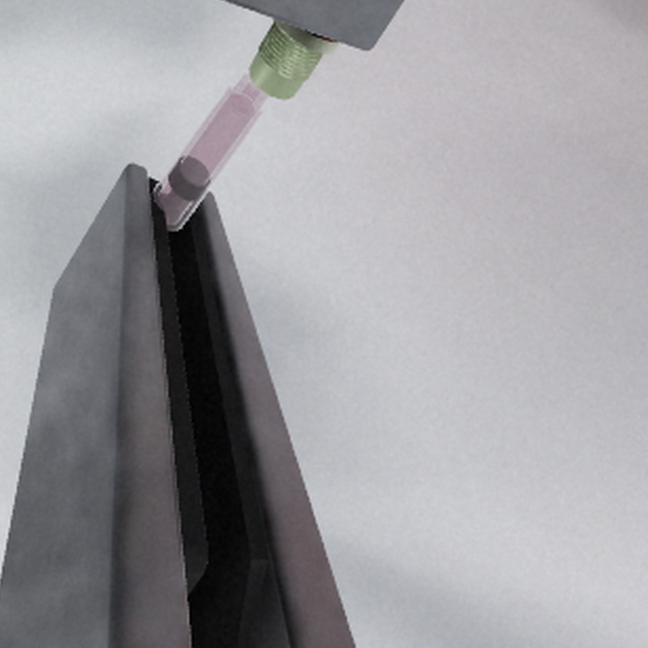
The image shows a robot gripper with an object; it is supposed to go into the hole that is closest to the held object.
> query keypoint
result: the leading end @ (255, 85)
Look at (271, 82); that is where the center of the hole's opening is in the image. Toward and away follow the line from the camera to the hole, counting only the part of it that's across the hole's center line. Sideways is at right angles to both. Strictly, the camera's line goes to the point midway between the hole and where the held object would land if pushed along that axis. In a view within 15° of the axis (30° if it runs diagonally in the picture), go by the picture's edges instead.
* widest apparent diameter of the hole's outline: 46 px
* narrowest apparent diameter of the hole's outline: 21 px
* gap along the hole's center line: 2.8 mm
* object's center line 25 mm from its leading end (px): (178, 192)
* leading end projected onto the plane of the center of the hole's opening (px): (263, 72)
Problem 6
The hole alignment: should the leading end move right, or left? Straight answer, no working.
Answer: right
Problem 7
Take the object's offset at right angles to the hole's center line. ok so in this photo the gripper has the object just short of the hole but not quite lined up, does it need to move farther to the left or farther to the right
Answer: farther to the right
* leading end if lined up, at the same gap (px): (262, 95)
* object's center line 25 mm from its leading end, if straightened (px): (190, 193)
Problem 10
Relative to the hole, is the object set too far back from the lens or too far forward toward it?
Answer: Too far back from the lens, 1.5 mm.
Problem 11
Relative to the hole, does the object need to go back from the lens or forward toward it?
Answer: Forward toward the lens, 1.5 mm.
